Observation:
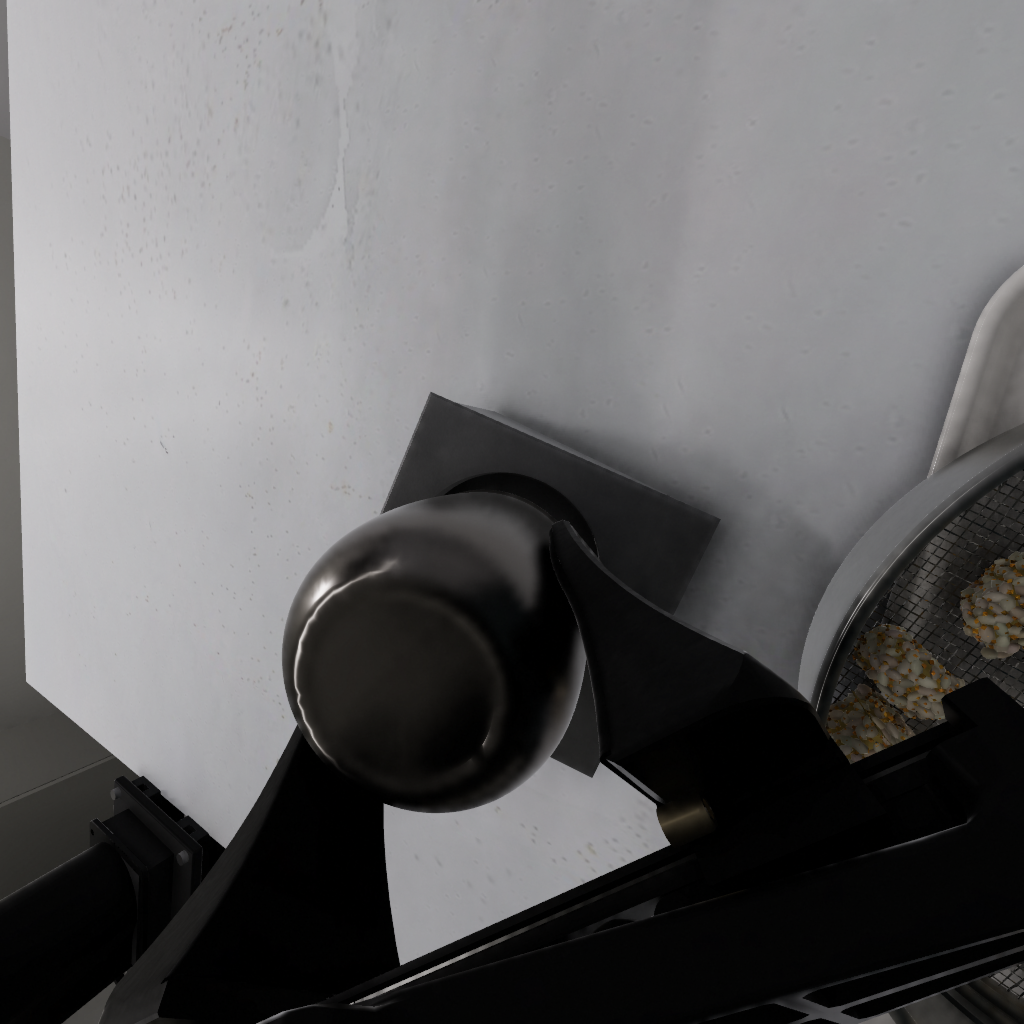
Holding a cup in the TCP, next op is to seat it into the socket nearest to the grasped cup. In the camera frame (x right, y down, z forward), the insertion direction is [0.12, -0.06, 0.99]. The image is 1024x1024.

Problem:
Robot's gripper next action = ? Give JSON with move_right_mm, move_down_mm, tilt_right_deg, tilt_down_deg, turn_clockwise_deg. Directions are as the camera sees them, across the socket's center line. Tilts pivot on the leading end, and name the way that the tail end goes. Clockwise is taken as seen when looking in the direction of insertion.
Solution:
{"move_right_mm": 3.4, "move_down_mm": -4.0, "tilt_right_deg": 4, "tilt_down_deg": -5, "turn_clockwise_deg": 0}
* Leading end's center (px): (487, 586)
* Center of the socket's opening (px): (499, 572)
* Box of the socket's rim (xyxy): [403, 472, 600, 669]
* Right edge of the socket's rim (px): (600, 574)
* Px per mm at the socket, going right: 2.7
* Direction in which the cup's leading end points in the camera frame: [0.19, -0.15, 0.97]
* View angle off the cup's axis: 22.6 degrees
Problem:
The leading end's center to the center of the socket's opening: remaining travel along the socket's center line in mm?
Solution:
Unclear from nearly end-on: about 3 to 21 mm. A side view would help.
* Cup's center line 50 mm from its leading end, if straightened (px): (453, 630)
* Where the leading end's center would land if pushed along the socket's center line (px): (490, 583)
